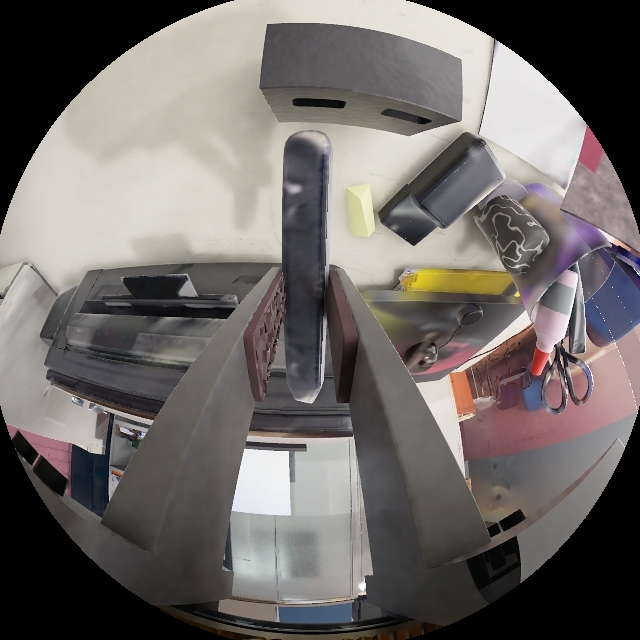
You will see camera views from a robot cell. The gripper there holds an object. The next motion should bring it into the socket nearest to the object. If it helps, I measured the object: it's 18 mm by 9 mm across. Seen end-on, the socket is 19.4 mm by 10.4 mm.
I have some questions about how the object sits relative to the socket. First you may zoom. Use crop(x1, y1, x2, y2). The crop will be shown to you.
crop(160, 10, 430, 280)
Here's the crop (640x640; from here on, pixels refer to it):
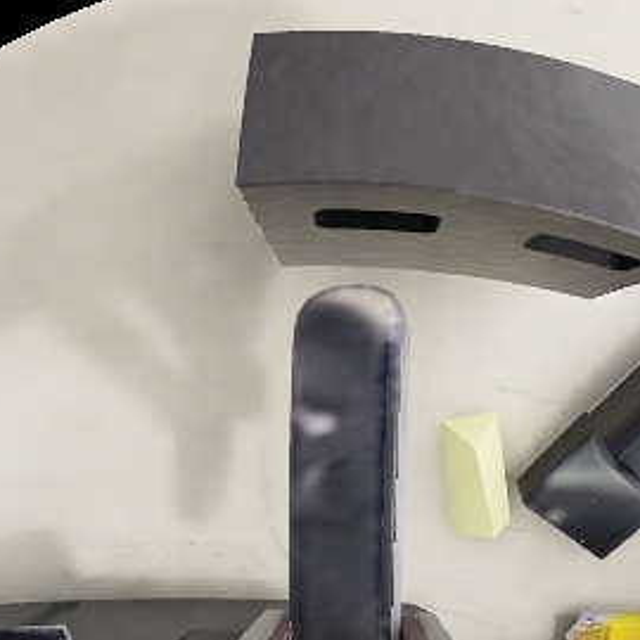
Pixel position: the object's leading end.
(354, 291)
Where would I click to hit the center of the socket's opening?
(376, 220)
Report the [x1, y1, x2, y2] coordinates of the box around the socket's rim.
[311, 209, 444, 234]
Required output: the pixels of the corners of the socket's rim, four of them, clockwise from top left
(311, 209), (444, 216), (434, 234), (315, 228)
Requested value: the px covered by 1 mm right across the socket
6.5
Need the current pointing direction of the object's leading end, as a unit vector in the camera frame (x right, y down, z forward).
[0.03, -0.91, -0.42]
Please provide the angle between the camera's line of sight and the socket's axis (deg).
70°
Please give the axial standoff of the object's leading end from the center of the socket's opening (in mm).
12.3 mm
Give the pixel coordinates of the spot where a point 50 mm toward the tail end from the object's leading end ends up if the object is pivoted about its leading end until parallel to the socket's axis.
(343, 570)
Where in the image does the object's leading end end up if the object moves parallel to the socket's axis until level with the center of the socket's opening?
(358, 226)
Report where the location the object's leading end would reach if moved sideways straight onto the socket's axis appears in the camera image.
(372, 287)
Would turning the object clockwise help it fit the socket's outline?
Yes.
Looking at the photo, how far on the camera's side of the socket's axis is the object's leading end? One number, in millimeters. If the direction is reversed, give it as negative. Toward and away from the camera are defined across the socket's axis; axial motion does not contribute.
-3.4
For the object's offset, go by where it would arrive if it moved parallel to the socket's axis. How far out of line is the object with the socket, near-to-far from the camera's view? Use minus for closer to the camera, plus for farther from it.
+3.4 mm
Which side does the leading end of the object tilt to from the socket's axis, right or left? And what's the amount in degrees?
left, 1°
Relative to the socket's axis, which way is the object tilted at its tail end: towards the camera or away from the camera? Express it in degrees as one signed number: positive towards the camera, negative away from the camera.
10
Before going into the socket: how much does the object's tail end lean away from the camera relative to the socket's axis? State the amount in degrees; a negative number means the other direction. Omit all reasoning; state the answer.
-10
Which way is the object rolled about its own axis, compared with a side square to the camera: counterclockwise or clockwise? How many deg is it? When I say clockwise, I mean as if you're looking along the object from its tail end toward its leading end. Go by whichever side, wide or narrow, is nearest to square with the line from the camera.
counterclockwise, 17°
